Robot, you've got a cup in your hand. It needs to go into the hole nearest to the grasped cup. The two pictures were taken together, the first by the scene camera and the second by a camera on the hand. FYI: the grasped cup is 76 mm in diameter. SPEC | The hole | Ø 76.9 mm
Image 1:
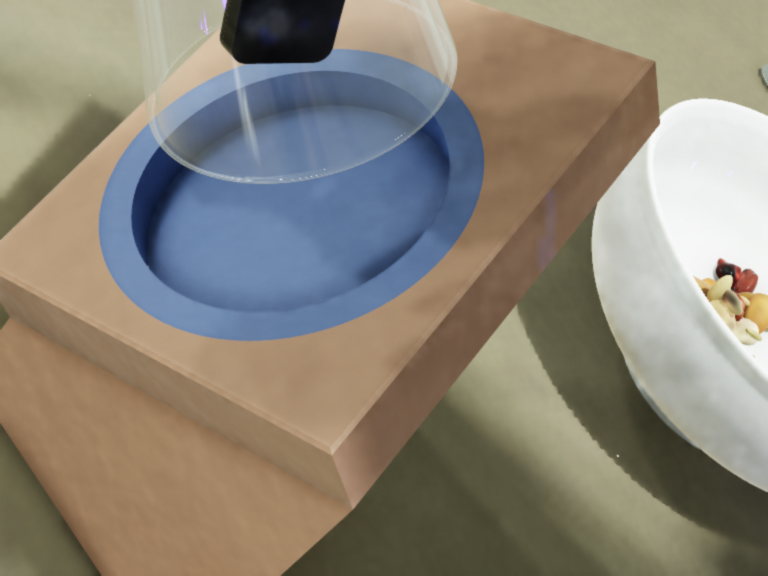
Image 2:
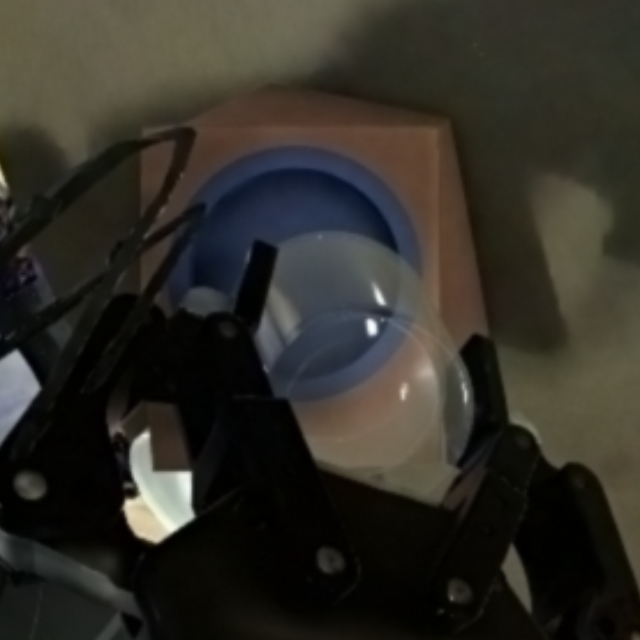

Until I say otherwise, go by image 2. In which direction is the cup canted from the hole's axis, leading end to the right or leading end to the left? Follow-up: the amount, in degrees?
2.5 degrees left
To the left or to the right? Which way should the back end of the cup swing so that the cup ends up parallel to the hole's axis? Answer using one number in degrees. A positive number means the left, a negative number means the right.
2.5
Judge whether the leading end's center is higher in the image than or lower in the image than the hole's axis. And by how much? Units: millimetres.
23 mm lower
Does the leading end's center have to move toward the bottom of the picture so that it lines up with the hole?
No
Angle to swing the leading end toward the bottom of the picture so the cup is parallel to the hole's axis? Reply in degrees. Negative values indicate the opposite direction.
5.6
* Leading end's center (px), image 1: [301, 81]
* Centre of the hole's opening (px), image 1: [288, 183]
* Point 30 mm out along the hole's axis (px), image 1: [256, 90]
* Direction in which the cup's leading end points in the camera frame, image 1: [0.17, 0.71, 0.69]
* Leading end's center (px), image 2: [330, 340]
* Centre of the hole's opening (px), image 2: [294, 274]
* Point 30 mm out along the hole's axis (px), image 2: [295, 276]
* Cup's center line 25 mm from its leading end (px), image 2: [338, 357]
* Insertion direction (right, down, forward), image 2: [-0.16, -0.06, 0.99]
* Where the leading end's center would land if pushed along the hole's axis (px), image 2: [328, 337]
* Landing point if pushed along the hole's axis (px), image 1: [309, 106]
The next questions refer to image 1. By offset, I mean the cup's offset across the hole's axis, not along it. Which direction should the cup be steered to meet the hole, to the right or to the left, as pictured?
It should be steered to the left.
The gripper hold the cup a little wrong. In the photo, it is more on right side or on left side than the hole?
Right side
